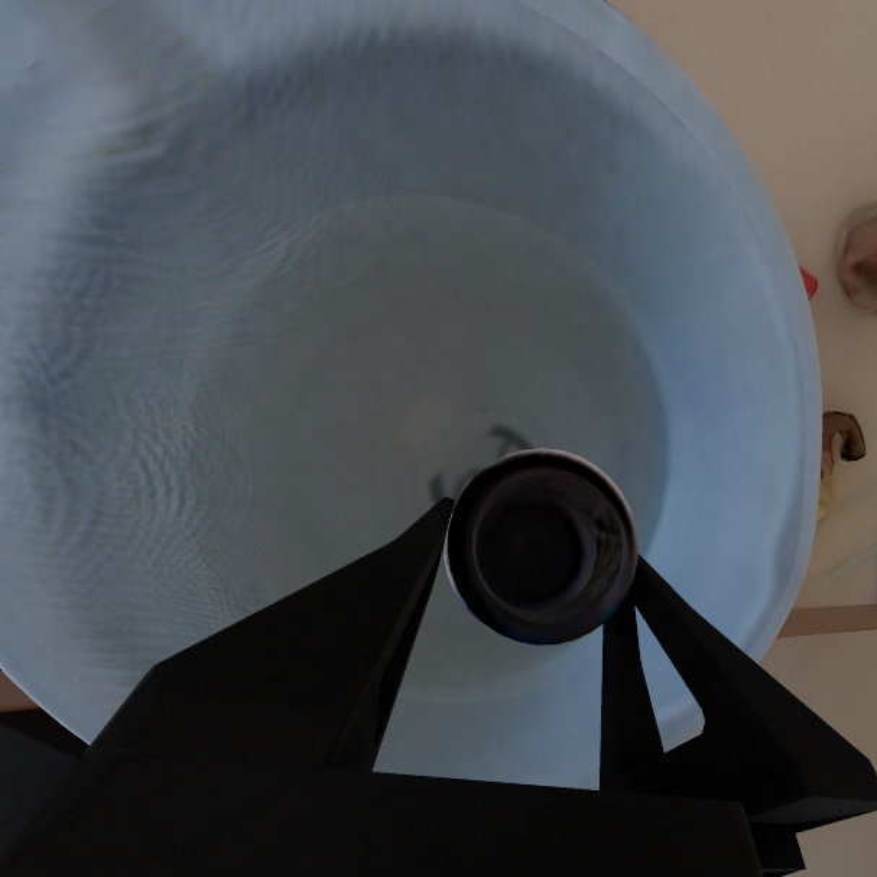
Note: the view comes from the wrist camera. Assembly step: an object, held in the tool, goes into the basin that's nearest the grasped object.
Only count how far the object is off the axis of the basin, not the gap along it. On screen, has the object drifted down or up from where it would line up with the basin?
Down

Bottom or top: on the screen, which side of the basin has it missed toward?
bottom

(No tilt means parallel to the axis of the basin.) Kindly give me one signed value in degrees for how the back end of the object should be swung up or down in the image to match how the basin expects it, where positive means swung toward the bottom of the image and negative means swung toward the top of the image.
+19.4°

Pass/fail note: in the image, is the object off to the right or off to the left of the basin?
Off to the right

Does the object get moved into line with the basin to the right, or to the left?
left
